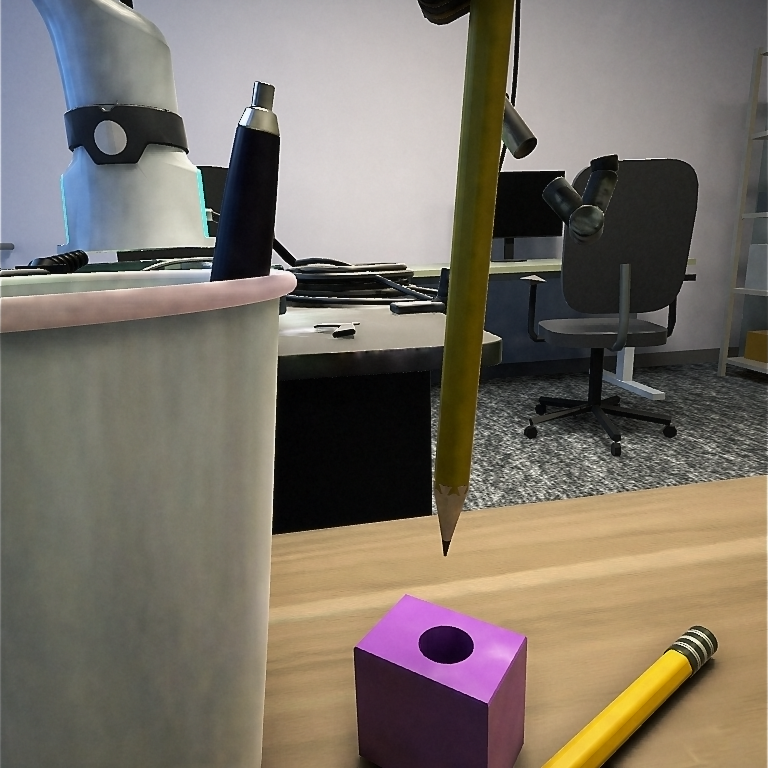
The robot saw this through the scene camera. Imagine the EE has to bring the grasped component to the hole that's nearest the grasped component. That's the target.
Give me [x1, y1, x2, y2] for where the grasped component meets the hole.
[300, 360, 690, 750]
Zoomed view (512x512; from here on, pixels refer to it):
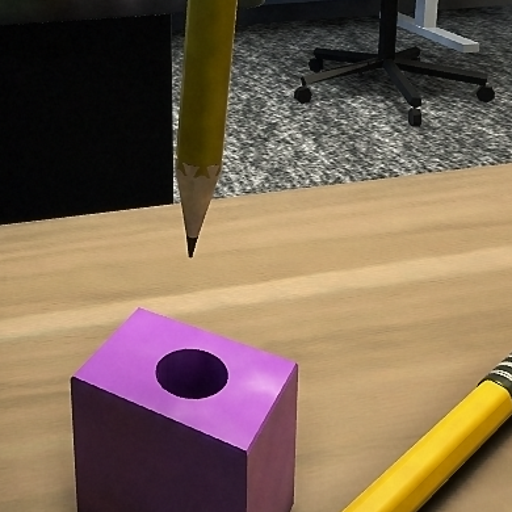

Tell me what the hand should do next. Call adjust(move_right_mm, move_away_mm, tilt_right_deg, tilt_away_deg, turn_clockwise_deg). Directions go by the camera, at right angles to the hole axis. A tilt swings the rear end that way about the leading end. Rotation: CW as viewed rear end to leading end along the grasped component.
adjust(0.1, -2.8, -5, 0, 0)

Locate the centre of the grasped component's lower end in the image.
(190, 256)

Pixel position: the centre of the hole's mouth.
(191, 372)

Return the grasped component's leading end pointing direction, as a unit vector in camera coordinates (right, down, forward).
[-0.05, 0.97, 0.25]

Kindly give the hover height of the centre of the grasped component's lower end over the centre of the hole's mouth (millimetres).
20

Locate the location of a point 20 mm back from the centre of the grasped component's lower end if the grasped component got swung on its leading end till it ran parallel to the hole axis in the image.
(189, 141)

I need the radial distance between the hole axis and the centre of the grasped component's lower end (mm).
3

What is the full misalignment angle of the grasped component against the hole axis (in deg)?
5
